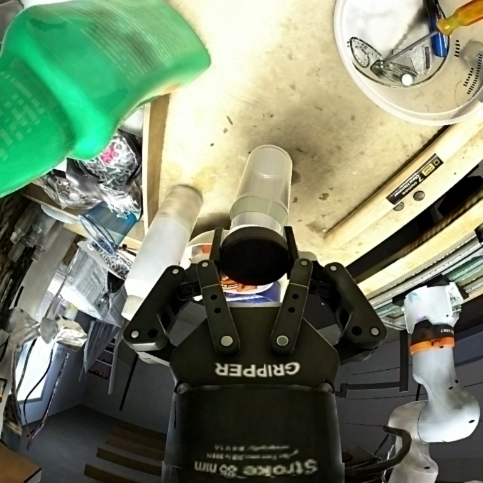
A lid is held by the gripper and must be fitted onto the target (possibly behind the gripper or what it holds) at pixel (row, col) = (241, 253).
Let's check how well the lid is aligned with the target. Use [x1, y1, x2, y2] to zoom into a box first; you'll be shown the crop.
[210, 170, 320, 280]
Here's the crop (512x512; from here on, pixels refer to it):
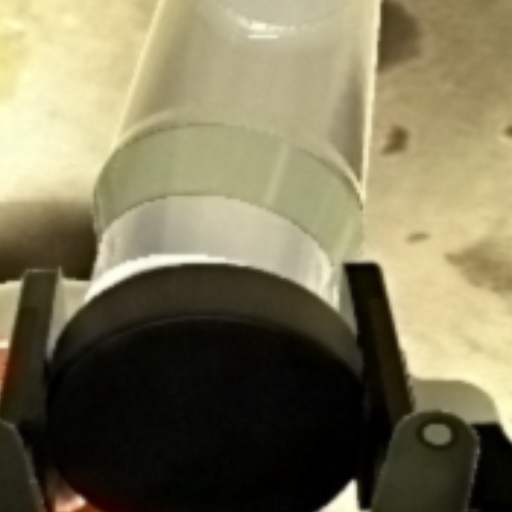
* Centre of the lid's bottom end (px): (207, 387)
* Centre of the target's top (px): (204, 335)
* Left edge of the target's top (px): (81, 310)
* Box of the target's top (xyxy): [83, 254, 328, 403]
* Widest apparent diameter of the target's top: 249 px
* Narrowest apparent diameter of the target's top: 145 px
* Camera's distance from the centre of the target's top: 18.1 cm
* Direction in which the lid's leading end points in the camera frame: [0.06, -0.66, 0.75]
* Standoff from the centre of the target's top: 10 mm
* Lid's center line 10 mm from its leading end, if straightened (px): (196, 441)
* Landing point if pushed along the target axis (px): (217, 338)
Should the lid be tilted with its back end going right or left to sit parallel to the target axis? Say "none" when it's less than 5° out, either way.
Left
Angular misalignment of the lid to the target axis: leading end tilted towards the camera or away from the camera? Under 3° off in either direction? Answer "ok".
Away
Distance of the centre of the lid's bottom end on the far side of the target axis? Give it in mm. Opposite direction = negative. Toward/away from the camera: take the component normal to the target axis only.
0
